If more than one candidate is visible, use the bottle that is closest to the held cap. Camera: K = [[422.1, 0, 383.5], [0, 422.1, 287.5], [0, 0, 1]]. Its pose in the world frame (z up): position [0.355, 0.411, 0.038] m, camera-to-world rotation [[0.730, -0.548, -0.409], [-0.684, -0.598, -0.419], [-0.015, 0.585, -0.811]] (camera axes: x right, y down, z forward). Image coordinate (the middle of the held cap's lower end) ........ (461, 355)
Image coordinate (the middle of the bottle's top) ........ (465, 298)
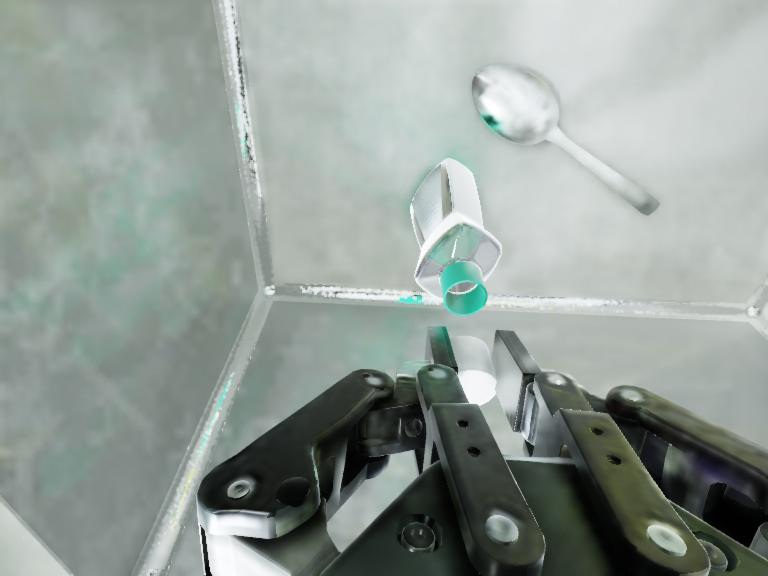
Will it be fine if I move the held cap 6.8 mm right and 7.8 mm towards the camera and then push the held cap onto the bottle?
Not yet. Tilt the held cap's tail end 2 deg towards the camera, pivoting on its leading end. Then make that move, and push it straight on.
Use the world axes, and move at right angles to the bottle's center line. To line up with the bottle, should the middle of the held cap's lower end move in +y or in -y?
+y
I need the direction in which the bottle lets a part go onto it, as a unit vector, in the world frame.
[0.00, 0.00, -1.00]
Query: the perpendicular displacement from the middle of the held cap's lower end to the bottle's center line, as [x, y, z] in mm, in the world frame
[9.7, 3.6, 0.0]
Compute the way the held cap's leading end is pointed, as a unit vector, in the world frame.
[0.01, 0.04, -1.00]
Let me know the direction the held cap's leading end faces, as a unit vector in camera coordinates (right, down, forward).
[-0.01, -0.61, 0.79]
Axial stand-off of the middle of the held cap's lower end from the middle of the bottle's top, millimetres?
27.2 mm
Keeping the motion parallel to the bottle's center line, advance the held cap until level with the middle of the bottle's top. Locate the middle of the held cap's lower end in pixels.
(453, 314)
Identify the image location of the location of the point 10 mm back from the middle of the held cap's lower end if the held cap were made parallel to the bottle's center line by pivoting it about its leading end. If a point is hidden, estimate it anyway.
(464, 373)
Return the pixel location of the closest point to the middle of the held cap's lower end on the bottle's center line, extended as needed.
(474, 339)
